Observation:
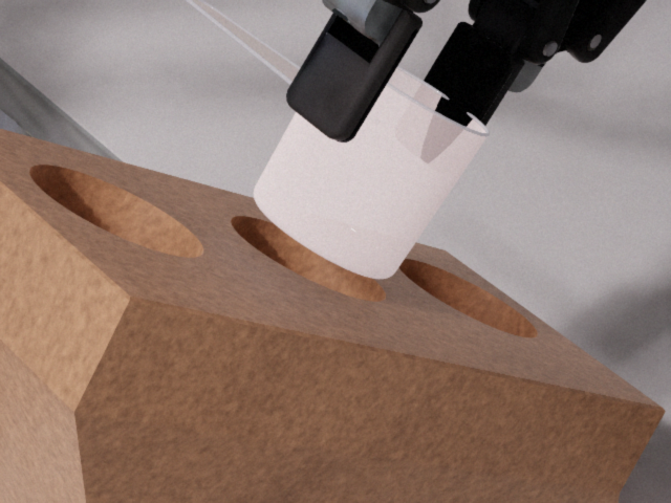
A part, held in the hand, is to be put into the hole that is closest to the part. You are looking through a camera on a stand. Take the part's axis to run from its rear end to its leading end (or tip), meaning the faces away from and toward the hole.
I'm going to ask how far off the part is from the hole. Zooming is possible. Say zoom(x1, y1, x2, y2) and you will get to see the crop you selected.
zoom(150, 20, 470, 340)
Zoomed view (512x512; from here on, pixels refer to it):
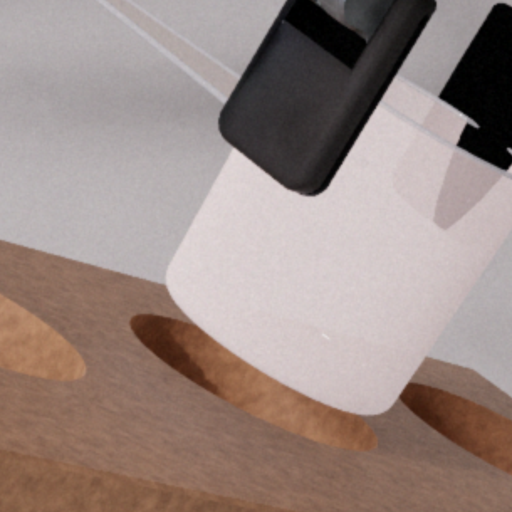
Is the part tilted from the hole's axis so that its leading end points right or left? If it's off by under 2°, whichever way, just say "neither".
left
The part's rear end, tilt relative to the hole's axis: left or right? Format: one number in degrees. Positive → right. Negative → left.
4.2
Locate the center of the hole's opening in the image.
(254, 381)
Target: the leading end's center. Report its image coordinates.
(271, 350)
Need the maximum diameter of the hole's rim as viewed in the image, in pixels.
276 px
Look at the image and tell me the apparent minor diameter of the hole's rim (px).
58 px
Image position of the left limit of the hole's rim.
(131, 318)
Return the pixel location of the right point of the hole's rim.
(377, 444)
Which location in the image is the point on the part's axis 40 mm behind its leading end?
(395, 147)
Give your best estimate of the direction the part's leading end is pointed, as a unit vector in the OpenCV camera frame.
[-0.51, 0.83, 0.20]
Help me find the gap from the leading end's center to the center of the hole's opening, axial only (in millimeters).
6 mm
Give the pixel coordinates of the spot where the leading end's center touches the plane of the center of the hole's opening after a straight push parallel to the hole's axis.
(255, 381)
